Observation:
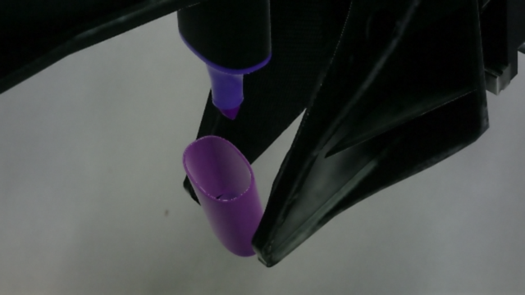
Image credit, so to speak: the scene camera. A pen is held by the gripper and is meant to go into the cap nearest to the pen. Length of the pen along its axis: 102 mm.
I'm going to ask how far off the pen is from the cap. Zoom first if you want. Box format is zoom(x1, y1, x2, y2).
zoom(140, 50, 370, 280)
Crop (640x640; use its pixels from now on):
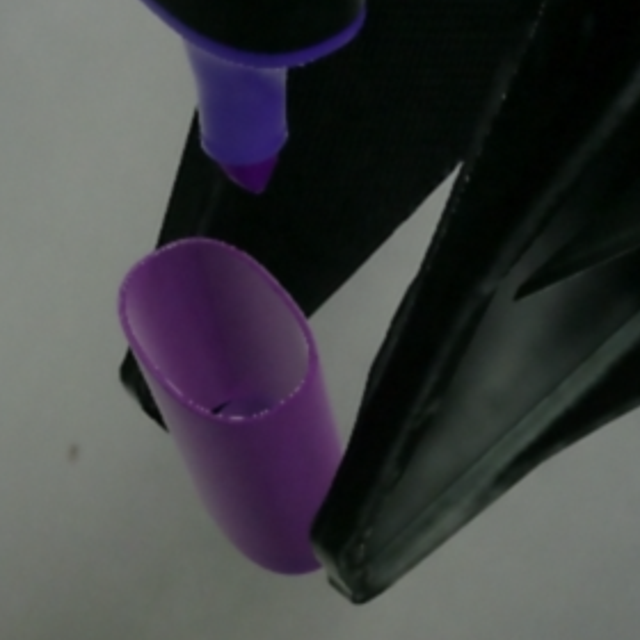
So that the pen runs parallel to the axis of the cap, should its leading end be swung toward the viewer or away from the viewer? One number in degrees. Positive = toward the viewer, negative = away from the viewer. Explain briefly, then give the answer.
If it were straight, the pen would be seen about 44° from end-on
It's seen about 46° from end-on
Its back end leans 46 - 44 = 2° away from the viewer, so its leading end points toward the viewer
So: -2
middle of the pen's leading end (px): [246, 189]
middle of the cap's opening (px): [214, 326]
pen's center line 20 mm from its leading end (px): [235, 26]
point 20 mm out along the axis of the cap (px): [168, 199]
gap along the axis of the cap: 19.9 mm
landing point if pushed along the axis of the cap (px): [287, 316]
